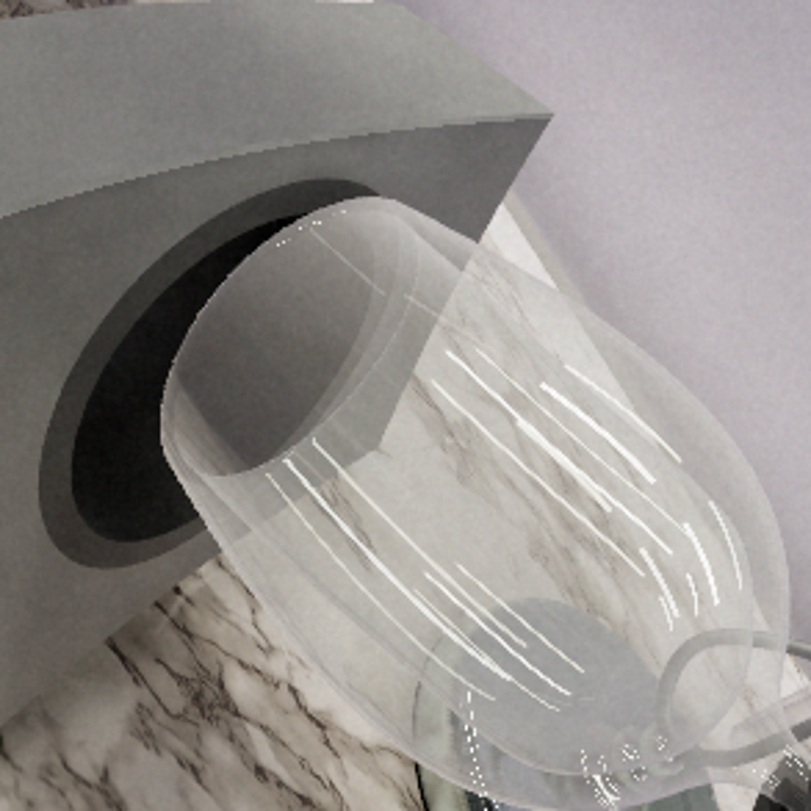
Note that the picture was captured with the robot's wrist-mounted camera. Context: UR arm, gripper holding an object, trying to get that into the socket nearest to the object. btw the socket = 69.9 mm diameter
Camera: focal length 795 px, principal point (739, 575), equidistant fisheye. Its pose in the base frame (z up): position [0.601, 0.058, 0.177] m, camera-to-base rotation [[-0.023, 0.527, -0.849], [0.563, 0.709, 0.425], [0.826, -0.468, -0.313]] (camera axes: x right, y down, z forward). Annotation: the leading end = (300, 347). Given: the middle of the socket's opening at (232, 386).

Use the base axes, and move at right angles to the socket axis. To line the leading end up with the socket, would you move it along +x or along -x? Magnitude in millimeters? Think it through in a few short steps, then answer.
Move toward the bottom of the picture ≈ 12.9 mm, along [0.58, 0.10, -0.81]
Move to the far side ≈ 3.8 mm, along [-0.78, 0.34, -0.52]
x: 12.9 × 0.58 + 3.8 × -0.78 = 4.5 mm
Answer: 4.5 mm +x

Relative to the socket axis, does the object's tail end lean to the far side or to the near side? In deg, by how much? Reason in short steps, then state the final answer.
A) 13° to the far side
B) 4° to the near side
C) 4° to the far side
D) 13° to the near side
If it were straight, the object would be seen about 63° from end-on
It's seen about 59° from end-on
Its tail end leans 63 - 59 = 4° to the near side, so its leading end points to the far side
Answer: B

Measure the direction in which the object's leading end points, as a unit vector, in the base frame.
[-0.27, -0.91, -0.30]

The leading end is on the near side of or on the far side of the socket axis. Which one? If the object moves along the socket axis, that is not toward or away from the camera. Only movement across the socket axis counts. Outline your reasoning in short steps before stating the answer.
Leading end at (300, 347), socket at (232, 386)
Gap along the axis ≈ 7.0 mm
Pushed straight in, it lands at (275, 323)
Its miss has a component of 10.4 px to the near side
Scale that way ≈ 2.7 px/mm
Offset = 10.4 / 2.7 = 3.9 mm
Answer: near side

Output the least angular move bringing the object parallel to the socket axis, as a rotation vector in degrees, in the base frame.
[-2, 0, 3]
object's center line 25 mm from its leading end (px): (396, 437)
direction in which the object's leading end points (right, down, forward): [-0.76, -0.65, -0.07]
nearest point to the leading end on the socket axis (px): (256, 410)
